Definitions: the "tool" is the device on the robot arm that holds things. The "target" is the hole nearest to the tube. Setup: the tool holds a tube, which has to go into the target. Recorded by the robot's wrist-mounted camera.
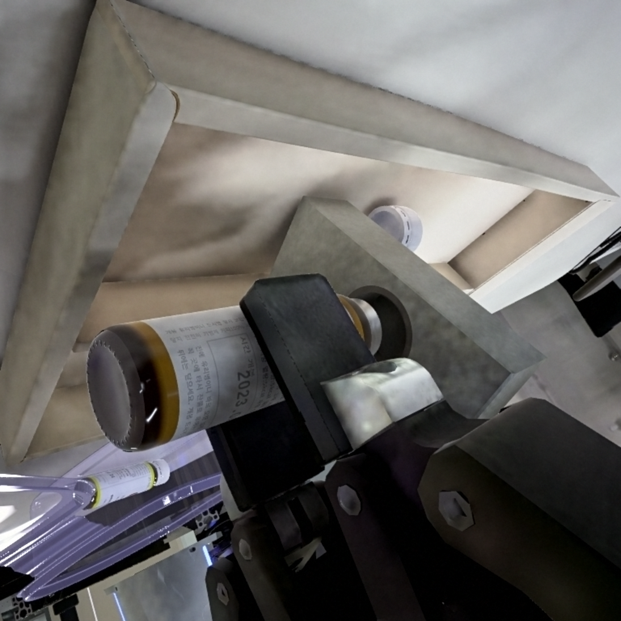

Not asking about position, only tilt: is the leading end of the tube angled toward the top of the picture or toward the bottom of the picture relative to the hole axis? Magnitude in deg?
1.9° up
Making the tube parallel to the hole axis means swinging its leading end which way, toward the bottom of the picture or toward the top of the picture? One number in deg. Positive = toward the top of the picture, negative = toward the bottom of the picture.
-1.9
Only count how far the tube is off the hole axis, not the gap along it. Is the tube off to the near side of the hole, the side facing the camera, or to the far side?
near
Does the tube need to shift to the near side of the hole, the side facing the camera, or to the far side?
far
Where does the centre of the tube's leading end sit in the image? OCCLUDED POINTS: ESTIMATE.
(356, 329)
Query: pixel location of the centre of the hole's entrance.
(372, 331)
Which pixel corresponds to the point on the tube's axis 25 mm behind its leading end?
(293, 345)
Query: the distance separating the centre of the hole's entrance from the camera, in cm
14.6 cm
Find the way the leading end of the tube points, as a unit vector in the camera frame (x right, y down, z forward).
[0.70, -0.13, 0.70]
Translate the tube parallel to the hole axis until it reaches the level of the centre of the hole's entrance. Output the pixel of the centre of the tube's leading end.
(382, 323)
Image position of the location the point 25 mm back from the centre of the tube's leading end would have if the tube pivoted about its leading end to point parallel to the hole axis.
(292, 342)
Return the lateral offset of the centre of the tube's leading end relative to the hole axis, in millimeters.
4.9
